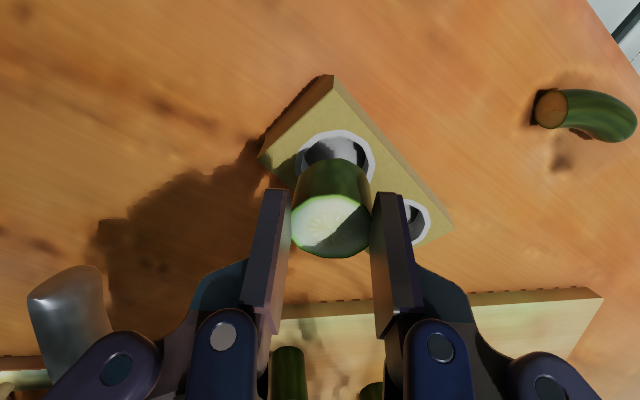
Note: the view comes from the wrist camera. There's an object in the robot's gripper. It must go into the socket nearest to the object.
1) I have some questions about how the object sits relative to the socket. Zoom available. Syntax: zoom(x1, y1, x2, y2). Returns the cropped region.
zoom(250, 90, 420, 260)
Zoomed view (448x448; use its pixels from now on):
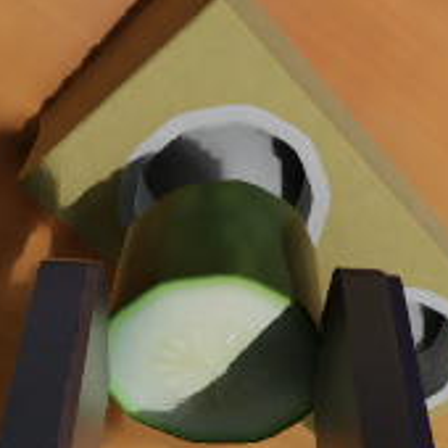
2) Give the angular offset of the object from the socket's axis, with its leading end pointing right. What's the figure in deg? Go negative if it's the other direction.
1
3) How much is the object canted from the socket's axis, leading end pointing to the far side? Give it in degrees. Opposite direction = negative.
1
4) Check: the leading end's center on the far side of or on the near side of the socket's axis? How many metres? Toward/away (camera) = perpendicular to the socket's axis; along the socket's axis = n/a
Near side, 0.003 m
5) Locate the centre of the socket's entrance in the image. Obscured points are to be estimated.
(223, 204)
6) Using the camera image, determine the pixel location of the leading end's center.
(219, 267)
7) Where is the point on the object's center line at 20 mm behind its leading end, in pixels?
(213, 353)
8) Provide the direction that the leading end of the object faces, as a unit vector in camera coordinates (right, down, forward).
[0.08, -0.61, 0.79]
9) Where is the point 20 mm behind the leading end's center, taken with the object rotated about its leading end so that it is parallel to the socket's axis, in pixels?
(215, 355)
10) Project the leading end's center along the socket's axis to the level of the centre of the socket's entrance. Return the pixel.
(222, 191)
